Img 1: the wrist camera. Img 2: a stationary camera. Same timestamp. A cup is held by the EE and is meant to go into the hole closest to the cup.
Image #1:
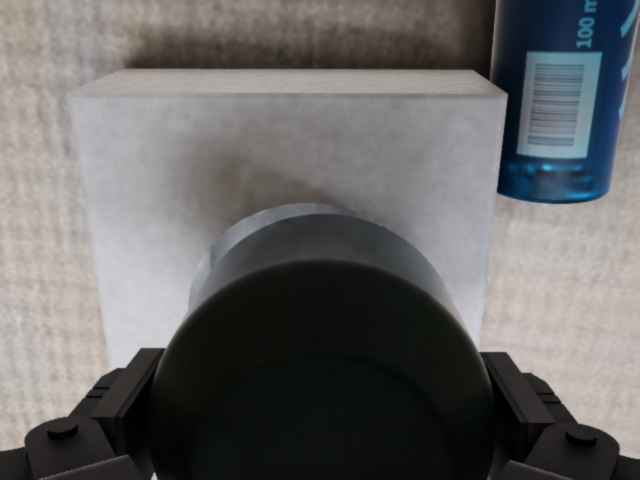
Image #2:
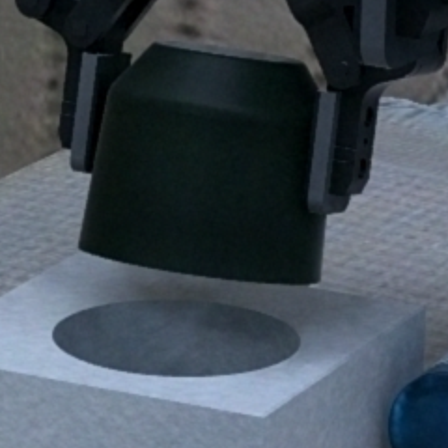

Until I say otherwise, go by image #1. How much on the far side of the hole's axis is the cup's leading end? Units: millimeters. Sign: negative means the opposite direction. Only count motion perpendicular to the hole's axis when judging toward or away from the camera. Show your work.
Image #1: leading end at (323, 348), hole at (309, 318)
Image #2: leading end at (199, 263), hole at (176, 337)
Let g be the gap along the axis, d the offset away from image #1's camera, and s the offset to the right in image #1
s ≈ 4.8 mm
In image #1 it looks 8.0 mm out along the axis: 0.5 g + 0.86 d - 0.02 s = 8.0
In image #2 it looks 23.0 mm out along the axis: 0.95 g - 0.27 d - 0.15 s = 23.0
Solving: g = 23.7 mm, d = -4.4 mm
Final answer: -4.4

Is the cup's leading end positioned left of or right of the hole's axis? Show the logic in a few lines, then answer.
Leading end at (323, 348), hole at (309, 318)
Gap along the axis ≈ 23.7 mm
Pushed straight in, it lands at (325, 307)
Its miss has a component of 15.2 px right
Scale that way ≈ 3.15 px/mm
Offset = 15.2 / 3.15 = 4.8 mm
Final answer: Right

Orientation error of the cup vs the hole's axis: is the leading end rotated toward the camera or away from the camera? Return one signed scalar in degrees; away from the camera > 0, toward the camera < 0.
13
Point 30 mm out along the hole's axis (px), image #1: (304, 373)
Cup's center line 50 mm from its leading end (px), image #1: (321, 434)
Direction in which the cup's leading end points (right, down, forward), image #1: [0.01, -0.17, 0.99]
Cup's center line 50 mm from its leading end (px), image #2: (221, 104)
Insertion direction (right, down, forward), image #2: [-0.02, 0.94, 0.33]
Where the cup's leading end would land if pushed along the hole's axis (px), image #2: (196, 336)
